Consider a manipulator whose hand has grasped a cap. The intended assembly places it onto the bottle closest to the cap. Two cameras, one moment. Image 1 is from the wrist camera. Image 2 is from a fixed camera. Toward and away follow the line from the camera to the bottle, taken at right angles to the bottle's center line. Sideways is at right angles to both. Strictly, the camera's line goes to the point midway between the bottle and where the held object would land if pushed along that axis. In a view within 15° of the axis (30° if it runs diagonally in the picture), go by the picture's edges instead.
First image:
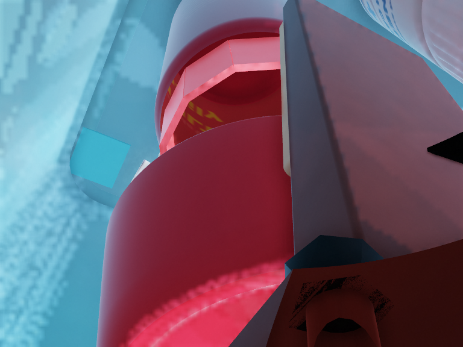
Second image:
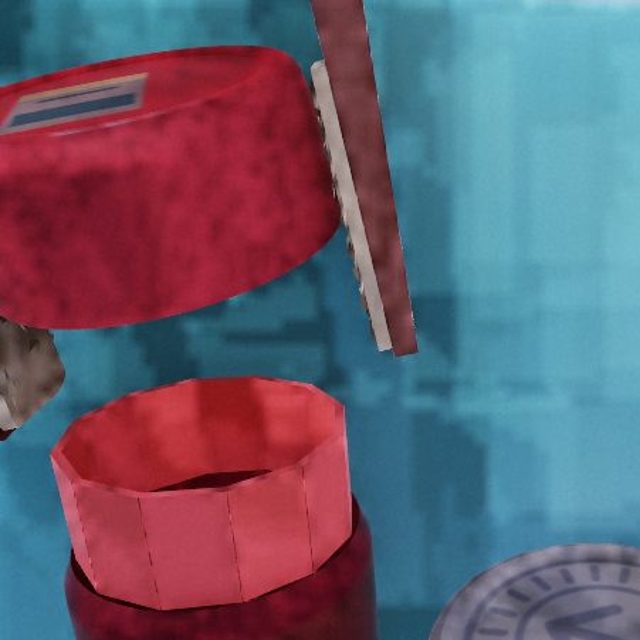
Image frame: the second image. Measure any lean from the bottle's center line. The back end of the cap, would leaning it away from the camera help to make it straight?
Yes
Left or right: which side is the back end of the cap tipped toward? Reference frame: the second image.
Left
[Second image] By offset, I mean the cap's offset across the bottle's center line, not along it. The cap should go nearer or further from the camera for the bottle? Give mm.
Nearer, 2.7 mm.
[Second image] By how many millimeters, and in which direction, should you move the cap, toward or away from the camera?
2.7 mm toward the camera
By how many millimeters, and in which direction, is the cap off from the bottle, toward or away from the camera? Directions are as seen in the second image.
2.7 mm away from the camera
